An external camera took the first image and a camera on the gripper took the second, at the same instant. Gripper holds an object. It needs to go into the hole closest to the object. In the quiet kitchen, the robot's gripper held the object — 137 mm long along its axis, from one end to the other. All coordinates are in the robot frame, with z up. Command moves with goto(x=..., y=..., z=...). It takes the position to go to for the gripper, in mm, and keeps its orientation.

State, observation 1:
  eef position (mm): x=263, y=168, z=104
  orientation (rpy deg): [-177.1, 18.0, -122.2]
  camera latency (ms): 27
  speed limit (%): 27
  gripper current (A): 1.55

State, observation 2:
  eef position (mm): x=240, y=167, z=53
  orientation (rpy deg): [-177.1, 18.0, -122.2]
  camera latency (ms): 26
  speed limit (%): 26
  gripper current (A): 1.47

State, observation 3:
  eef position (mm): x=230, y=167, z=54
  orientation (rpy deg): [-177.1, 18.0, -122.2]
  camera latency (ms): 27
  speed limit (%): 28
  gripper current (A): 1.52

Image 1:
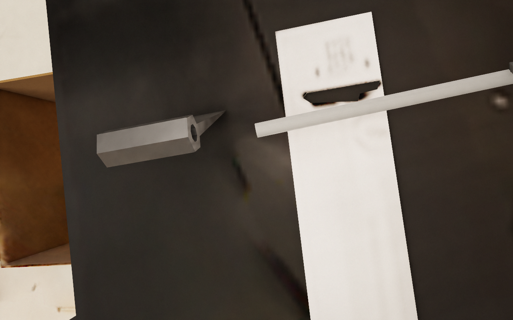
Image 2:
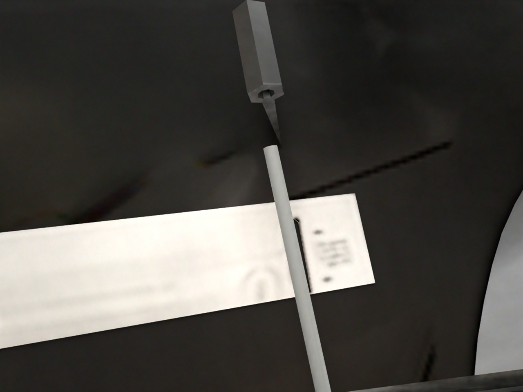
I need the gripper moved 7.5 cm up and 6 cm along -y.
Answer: goto(x=230, y=107, z=129)
